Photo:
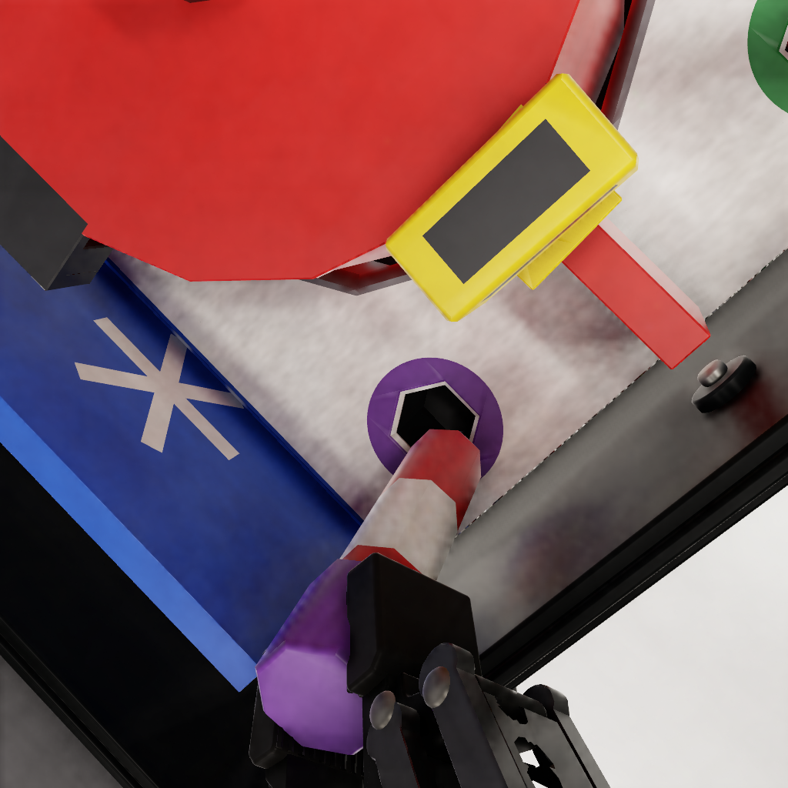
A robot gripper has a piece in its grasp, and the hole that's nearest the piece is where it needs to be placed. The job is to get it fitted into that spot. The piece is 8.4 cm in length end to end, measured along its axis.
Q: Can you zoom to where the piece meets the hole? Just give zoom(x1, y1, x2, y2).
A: zoom(340, 350, 590, 600)
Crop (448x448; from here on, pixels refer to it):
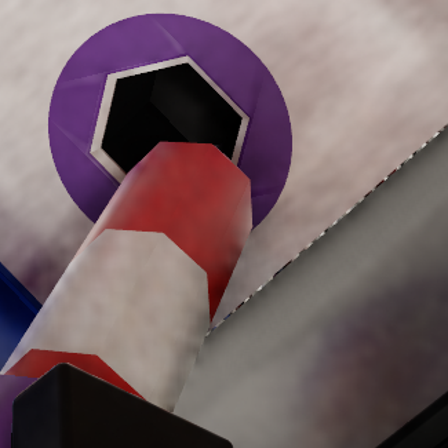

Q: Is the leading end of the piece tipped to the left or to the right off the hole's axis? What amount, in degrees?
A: 0 deg

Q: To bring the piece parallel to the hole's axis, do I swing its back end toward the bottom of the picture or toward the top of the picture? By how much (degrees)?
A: up, 8 deg

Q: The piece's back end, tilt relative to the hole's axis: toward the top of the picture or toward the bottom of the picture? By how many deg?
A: down, 8 deg

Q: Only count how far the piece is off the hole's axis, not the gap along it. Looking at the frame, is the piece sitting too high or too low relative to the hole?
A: Too low

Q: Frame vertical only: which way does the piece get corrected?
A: Toward the top

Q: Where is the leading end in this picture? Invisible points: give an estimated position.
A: (206, 168)

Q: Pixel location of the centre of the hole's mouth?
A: (167, 137)

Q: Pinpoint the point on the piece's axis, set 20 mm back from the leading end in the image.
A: (167, 241)

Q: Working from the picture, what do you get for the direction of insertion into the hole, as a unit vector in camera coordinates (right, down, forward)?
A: [0.30, -0.24, 0.93]

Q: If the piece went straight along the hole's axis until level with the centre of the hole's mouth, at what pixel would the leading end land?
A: (208, 165)

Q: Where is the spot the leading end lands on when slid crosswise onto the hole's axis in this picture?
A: (164, 139)
